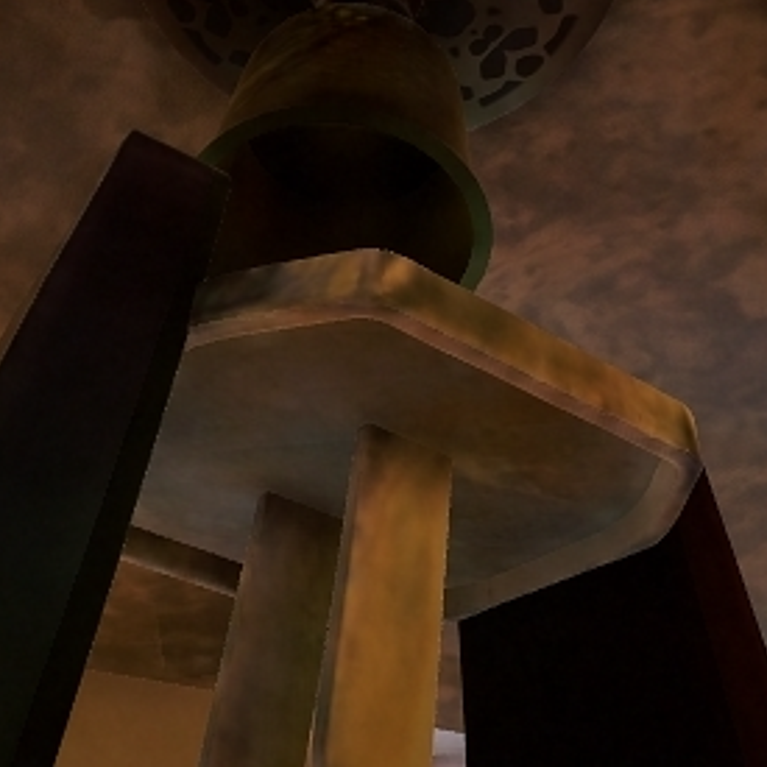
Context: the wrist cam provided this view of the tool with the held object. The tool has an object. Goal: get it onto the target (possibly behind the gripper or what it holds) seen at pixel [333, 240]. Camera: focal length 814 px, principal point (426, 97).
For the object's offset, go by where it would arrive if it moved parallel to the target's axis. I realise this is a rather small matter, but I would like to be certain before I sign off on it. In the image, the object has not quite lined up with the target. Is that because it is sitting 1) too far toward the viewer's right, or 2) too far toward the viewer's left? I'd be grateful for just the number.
1
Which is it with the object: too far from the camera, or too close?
Too close to the camera, 2 mm.
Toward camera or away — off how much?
2 mm toward the camera.
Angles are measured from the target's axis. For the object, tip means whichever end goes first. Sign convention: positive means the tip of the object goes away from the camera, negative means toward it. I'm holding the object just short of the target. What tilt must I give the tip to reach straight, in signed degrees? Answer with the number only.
10
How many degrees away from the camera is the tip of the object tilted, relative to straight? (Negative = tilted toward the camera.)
-10°
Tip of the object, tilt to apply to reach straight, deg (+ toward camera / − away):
-10°
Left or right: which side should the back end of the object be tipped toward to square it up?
Right
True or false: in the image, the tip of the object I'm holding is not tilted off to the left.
True
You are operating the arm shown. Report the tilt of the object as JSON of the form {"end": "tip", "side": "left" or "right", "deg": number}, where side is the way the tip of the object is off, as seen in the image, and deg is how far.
{"end": "tip", "side": "right", "deg": 4}
